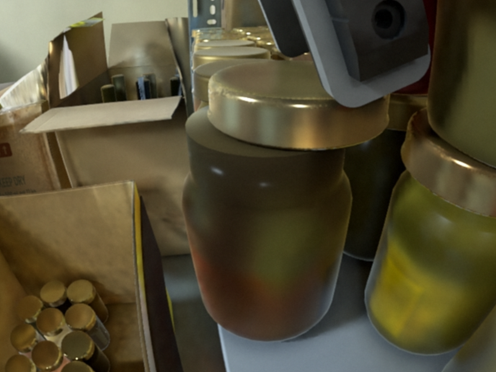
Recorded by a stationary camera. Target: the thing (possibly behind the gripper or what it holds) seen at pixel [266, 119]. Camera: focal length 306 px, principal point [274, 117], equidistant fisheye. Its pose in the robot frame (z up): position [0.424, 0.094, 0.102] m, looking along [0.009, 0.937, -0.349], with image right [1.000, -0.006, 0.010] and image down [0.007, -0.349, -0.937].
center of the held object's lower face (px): [298, 111]
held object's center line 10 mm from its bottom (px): [299, 76]
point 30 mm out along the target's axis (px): [266, 4]
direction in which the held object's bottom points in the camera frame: [-0.01, 0.94, 0.35]

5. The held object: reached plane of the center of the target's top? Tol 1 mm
yes
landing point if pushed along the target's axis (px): [298, 112]
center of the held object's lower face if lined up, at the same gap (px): [266, 117]

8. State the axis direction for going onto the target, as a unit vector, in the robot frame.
[0.00, 0.00, -1.00]

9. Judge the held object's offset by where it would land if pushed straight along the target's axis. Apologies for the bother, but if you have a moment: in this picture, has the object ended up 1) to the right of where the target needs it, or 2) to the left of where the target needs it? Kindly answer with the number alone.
1

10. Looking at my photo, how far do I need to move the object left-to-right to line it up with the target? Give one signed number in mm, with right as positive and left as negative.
-8.7 mm

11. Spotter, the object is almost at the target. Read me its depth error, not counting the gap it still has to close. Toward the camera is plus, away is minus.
-5.9 mm

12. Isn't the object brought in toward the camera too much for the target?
No

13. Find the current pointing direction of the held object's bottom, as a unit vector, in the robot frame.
[0.00, 0.00, -1.00]

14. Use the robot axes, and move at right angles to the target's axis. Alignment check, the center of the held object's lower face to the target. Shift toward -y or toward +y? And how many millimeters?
5.6 mm -y

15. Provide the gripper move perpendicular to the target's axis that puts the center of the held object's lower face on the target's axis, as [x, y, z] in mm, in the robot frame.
[-9.0, -5.6, 0.0]
